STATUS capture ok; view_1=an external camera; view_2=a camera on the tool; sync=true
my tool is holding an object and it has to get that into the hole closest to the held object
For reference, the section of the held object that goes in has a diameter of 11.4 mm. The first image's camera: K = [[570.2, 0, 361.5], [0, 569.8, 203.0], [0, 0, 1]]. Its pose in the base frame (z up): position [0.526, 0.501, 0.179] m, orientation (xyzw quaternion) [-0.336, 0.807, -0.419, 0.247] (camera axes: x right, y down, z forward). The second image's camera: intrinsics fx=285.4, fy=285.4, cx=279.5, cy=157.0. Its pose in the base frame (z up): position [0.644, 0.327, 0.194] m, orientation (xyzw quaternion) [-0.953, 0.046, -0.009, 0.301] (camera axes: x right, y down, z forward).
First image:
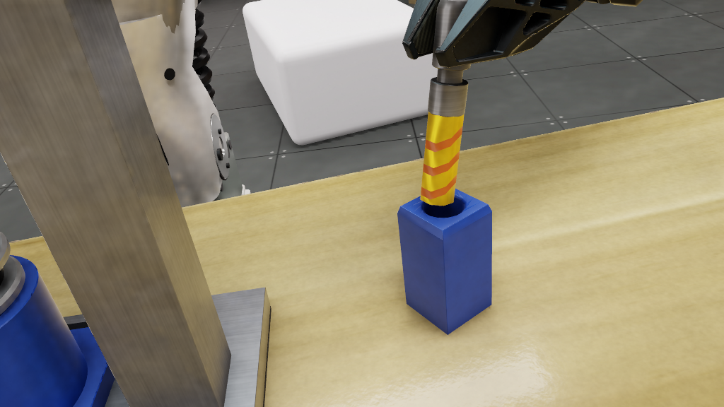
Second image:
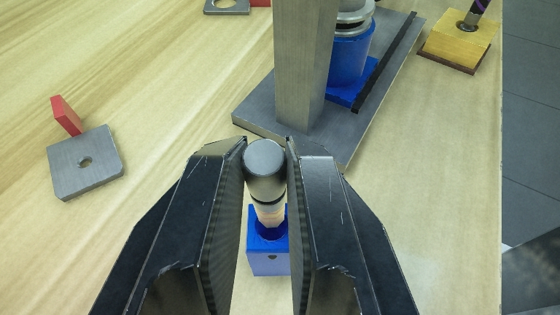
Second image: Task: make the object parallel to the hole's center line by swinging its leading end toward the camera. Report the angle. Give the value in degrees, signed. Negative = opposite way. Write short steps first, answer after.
Leading end at [271, 215]
50 mm back along its center line: [266, 178]
If it were straight, that would be at [265, 149]
The difference has a component of 27.0 px toward the camera
At about 2.74 px/mm, that's 27.0 / 2.74 = 9.9 mm
Its rear end leans asin(9.9 / 50) = 11° that way, so its leading end points away from the camera
Answer: 11

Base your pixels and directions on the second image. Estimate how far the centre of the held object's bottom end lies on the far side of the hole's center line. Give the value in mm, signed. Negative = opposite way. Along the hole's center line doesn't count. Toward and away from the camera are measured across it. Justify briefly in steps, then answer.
The second image: leading end at [271, 215], hole at [271, 224]
The first image: leading end at [436, 198], hole at [443, 205]
Let g be the gap along the axis, d the offset away from the second image's camera, and s the offset to the right in the second image
s ≈ 0.2 mm
In the second image it looks 4.4 mm out along the axis: 0.37 g + 0.93 d = 4.4
In the first image it looks 2.3 mm out along the axis: 0.84 g - 0.39 d + 0.37 s = 2.3
Solving: g = 4.1 mm, d = 3.1 mm
Answer: 3.1
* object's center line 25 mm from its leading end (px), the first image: [444, 129]
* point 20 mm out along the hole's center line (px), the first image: [441, 155]
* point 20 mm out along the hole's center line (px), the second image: [270, 206]
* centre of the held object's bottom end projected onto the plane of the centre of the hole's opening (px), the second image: [271, 218]
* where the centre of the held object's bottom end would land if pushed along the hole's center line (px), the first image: [437, 208]
